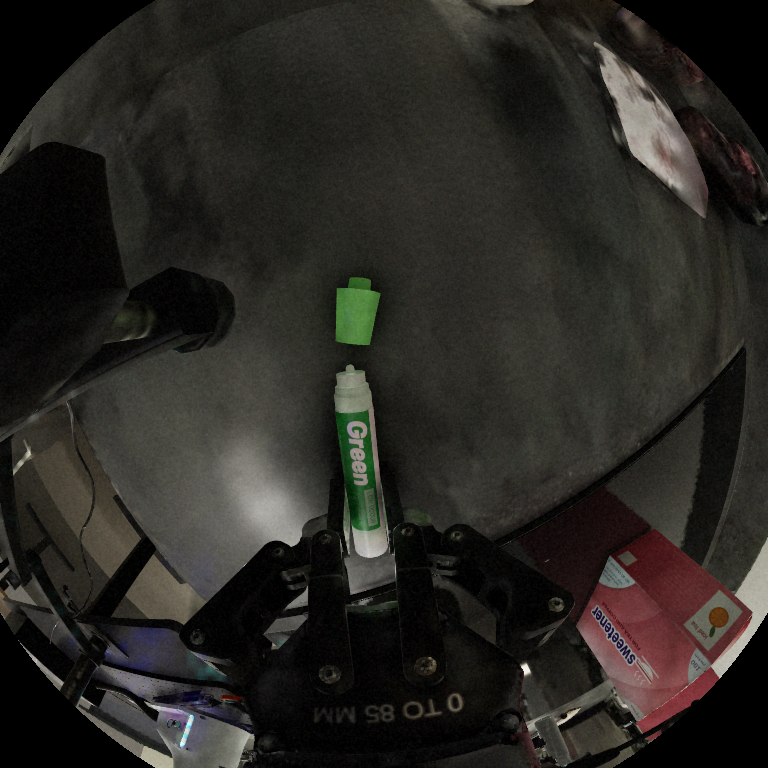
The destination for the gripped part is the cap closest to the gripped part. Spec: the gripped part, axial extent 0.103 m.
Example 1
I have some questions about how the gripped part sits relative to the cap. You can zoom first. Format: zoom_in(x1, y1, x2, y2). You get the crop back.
zoom_in(260, 290, 430, 460)
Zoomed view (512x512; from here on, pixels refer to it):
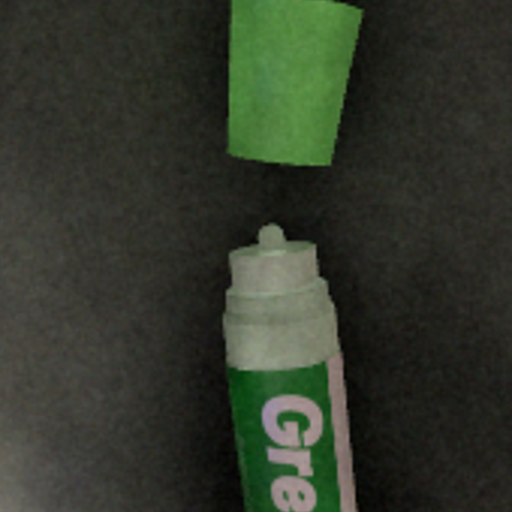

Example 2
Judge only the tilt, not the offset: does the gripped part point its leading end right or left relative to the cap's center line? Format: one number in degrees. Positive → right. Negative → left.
-12

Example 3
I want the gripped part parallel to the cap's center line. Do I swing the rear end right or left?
left

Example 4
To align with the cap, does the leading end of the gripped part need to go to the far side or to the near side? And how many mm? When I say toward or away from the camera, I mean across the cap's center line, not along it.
Hard to tell from this view: probably between 10.0 mm to the near side and 10.0 mm to the far side. I'd look again from closer, or from another side.
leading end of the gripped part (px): (270, 224)
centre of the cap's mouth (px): (279, 157)
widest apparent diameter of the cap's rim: 95 px
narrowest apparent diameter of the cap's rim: 9 px
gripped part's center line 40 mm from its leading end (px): (297, 475)
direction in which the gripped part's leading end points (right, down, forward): [-0.08, -0.98, -0.19]
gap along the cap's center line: 10.0 mm
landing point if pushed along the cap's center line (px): (277, 157)
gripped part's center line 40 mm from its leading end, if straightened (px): (246, 471)
